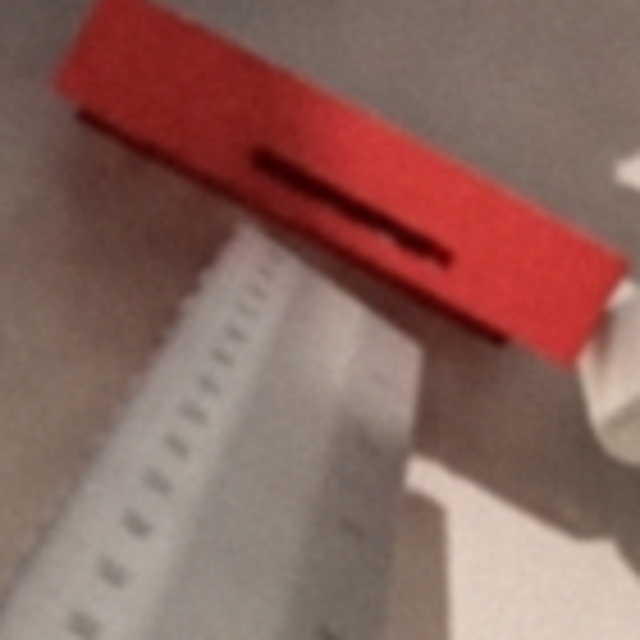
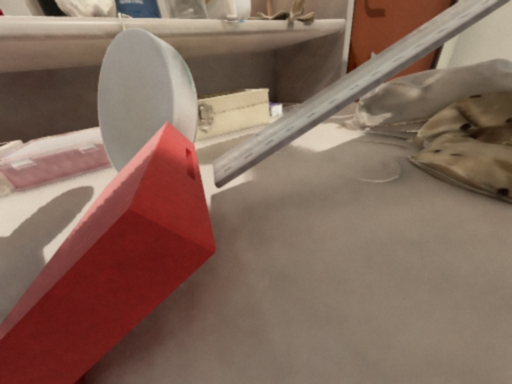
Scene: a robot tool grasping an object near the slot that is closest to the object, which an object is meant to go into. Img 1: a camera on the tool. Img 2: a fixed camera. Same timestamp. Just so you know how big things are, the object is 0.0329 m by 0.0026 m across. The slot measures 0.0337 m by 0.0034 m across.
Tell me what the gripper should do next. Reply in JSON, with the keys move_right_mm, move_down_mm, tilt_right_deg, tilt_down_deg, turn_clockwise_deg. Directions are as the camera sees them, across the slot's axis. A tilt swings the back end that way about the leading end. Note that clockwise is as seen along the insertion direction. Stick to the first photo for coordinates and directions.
{"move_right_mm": 3.4, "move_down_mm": -11.8, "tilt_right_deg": 7, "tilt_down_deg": -9, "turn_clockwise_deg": -7}

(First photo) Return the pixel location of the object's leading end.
(328, 290)

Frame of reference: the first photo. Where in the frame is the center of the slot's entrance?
(352, 208)

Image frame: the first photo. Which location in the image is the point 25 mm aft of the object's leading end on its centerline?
(312, 337)

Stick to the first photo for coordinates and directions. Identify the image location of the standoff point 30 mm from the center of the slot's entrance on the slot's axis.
(365, 220)

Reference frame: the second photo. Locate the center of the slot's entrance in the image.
(189, 161)

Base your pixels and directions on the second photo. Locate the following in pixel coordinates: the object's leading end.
(214, 173)

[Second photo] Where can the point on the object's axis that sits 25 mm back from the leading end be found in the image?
(260, 143)

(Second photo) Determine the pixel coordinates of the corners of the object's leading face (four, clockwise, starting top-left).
(211, 161), (214, 165), (217, 190), (213, 185)

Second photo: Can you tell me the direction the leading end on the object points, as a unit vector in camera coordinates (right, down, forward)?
[-0.84, 0.54, 0.02]

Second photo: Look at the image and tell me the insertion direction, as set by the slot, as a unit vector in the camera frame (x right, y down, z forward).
[-0.72, 0.68, 0.10]

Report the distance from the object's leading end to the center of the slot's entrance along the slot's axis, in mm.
2.1

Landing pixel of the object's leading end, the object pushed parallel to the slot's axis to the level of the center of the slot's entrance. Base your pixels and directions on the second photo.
(210, 176)

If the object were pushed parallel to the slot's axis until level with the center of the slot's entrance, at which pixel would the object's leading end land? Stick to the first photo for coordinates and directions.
(327, 288)
